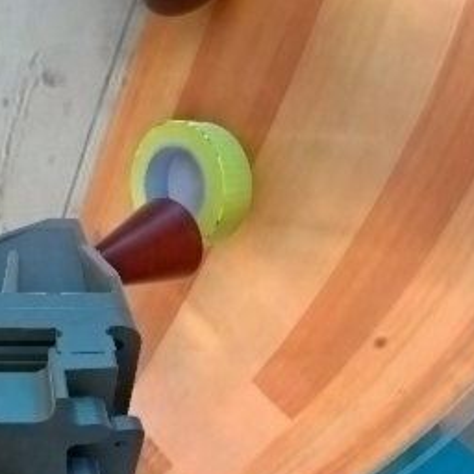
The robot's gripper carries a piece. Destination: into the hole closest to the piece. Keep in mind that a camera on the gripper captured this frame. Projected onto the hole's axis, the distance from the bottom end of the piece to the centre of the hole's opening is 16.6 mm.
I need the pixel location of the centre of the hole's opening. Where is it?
(172, 186)
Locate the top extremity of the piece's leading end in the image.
(158, 196)
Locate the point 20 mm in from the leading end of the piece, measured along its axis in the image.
(137, 252)
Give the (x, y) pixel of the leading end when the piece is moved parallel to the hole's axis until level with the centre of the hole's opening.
(193, 234)
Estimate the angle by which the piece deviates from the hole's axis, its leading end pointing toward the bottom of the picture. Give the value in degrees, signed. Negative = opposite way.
-9
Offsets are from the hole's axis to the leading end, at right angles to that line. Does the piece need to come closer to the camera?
No.
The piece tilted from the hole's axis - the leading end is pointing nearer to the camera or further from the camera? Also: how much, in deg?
3 degrees further
